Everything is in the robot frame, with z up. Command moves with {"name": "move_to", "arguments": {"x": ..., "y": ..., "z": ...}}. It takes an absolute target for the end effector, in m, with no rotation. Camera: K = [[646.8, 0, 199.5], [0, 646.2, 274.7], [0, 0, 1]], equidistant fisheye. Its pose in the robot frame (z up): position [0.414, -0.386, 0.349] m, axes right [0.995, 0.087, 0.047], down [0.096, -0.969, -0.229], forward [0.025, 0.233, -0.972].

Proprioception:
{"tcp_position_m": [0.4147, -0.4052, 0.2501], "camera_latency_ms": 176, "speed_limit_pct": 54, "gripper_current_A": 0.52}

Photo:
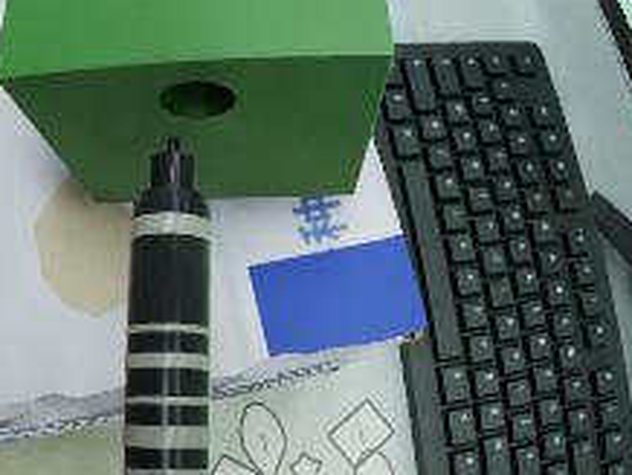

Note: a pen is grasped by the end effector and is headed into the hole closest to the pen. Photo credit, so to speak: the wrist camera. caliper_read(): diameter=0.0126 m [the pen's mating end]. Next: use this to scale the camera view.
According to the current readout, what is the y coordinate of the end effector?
-0.4052 m

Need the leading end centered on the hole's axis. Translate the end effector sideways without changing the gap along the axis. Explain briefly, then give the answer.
Now at [0.4147, -0.4052, 0.2501]
Move by [0.0039, 0.0003, -0.0050]
x: 0.4147 + 0.0039 = 0.4186
y: -0.4052 + 0.0003 = -0.4049
z: 0.2501 - 0.0050 = 0.2451
Answer: {"name": "move_to", "arguments": {"x": 0.4186, "y": -0.4049, "z": 0.2451}}

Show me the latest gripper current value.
0.52 A

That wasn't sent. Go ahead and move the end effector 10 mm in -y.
{"name": "move_to", "arguments": {"x": 0.4147, "y": -0.4152, "z": 0.2501}}
